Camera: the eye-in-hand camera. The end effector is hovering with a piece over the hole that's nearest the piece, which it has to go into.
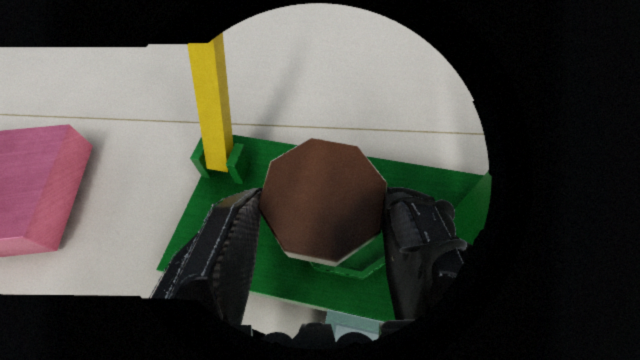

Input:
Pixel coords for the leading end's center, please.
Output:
[323, 207]
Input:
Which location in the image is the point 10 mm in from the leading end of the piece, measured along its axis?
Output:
[323, 200]
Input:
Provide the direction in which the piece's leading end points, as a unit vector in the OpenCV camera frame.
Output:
[0.01, 0.35, 0.94]
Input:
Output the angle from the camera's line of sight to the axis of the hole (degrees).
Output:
24
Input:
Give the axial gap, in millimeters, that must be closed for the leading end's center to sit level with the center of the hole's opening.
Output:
25 mm
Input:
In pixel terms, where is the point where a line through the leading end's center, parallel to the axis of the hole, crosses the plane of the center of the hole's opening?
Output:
[323, 230]
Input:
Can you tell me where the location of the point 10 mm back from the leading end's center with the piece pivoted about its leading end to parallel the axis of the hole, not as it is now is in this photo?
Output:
[322, 196]
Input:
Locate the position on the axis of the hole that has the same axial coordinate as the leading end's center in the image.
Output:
[352, 194]
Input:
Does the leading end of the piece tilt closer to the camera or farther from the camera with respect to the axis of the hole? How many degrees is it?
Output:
10° farther
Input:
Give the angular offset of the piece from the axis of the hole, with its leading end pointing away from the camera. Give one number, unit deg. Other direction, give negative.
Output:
10
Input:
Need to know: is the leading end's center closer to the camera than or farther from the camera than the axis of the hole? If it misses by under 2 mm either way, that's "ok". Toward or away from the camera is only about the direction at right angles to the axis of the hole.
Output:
Closer
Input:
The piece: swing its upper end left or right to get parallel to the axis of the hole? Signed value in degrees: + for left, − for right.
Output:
1
